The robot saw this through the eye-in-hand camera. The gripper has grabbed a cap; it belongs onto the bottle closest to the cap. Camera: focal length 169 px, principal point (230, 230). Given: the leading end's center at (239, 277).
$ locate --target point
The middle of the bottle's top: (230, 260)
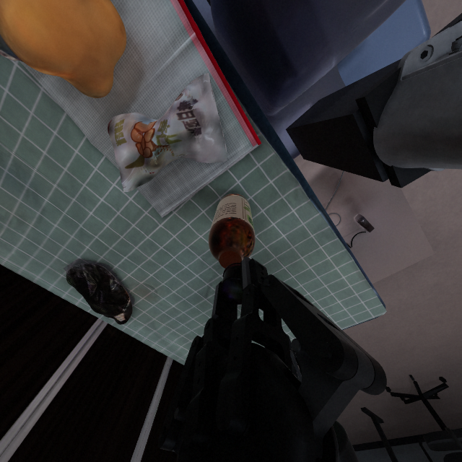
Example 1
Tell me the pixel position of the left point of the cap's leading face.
(223, 274)

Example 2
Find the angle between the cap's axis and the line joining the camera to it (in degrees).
38 degrees

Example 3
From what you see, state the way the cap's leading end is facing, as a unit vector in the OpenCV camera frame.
[0.18, -0.38, 0.91]

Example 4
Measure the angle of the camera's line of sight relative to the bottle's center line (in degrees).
38 degrees

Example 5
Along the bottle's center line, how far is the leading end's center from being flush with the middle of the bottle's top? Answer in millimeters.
29 mm

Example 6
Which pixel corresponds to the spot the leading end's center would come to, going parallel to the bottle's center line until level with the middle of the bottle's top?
(239, 259)

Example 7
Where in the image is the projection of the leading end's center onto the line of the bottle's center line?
(229, 278)

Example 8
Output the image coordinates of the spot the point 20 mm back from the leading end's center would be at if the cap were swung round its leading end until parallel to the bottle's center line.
(240, 293)

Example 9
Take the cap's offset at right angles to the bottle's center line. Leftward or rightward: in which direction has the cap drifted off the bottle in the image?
Rightward

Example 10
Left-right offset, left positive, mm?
-11 mm

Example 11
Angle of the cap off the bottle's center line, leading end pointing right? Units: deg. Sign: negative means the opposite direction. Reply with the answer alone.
+8

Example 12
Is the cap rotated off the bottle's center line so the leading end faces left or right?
Right

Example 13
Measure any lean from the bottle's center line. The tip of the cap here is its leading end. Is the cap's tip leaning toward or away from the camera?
It's leaning away from the camera.

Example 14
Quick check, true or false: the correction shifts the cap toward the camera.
False

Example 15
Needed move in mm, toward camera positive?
-3 mm
